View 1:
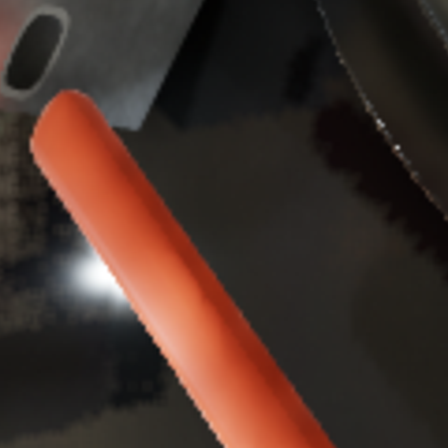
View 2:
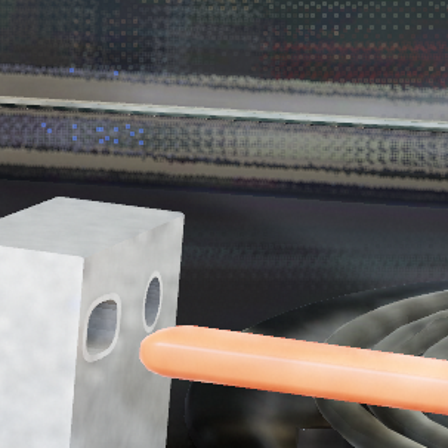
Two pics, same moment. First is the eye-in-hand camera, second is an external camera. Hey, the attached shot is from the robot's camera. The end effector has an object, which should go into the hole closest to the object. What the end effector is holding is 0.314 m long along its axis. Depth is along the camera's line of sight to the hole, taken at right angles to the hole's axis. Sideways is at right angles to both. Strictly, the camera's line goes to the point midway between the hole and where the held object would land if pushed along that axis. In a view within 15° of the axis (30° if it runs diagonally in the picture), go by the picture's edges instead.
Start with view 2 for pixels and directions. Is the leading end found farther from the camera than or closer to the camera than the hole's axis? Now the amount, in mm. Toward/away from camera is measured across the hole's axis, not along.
7 mm closer
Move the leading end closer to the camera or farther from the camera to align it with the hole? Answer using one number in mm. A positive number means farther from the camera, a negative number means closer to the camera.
7
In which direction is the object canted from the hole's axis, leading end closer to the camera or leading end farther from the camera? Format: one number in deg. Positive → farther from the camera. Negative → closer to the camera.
8
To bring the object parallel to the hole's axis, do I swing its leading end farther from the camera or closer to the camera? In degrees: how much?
8 degrees closer
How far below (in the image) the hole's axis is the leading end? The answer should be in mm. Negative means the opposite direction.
2
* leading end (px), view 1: [51, 112]
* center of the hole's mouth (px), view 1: [34, 53]
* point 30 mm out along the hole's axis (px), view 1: [112, 126]
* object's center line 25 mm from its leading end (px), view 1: [107, 194]
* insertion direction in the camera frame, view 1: [-0.50, -0.50, 0.70]
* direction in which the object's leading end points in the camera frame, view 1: [-0.42, -0.61, 0.67]
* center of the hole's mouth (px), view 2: [102, 327]
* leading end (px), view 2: [149, 347]
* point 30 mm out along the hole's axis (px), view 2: [255, 348]
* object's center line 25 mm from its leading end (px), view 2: [273, 364]
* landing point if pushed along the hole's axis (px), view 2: [88, 338]
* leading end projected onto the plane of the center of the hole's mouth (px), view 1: [23, 84]
